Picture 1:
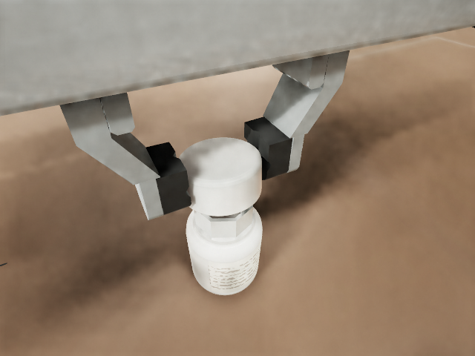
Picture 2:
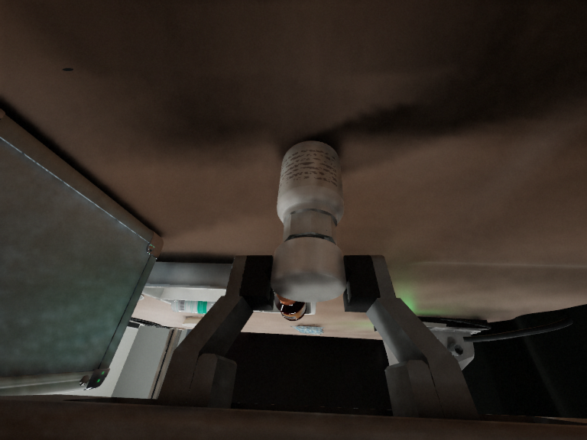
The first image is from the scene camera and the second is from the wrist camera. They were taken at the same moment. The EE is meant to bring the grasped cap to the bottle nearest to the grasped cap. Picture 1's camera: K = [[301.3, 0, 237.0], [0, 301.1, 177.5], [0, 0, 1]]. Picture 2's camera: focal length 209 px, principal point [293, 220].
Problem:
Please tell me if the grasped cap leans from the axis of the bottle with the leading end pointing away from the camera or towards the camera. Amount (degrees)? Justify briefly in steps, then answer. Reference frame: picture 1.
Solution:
Leading end at [222, 189]
10 mm back along its center line: [220, 167]
If it were straight, that would be at [221, 169]
The difference has a component of 2.8 px away from the camera
At about 1.95 px/mm, that's 2.8 / 1.95 = 1.4 mm
Its rear end leans asin(1.4 / 10) = 8° that way, so its leading end points towards the camera
=> 8 degrees towards

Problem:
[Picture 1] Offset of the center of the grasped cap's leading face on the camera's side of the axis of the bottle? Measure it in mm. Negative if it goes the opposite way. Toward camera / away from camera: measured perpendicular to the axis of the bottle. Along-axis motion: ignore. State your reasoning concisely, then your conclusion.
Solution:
Picture 1: leading end at [222, 189], bottle at [223, 197]
Picture 2: leading end at [308, 257], bottle at [309, 245]
Let g be the gap along the axis, d the offset away from picture 1's camera, and s the offset to the right in picture 1
s ≈ -0.4 mm
In picture 1 it looks 3.3 mm out along the axis: 0.65 g + 0.76 d = 3.3
In picture 2 it looks 5.1 mm out along the axis: 0.9 g - 0.41 d + 0.18 s = 5.1
Solving: g = 5.6 mm, d = -0.4 mm
=> 0.4
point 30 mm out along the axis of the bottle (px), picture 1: [221, 136]
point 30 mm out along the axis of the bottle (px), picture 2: [308, 318]
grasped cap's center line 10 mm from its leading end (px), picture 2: [307, 278]
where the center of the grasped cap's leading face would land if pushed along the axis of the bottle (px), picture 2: [308, 245]
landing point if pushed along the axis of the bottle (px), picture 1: [222, 198]
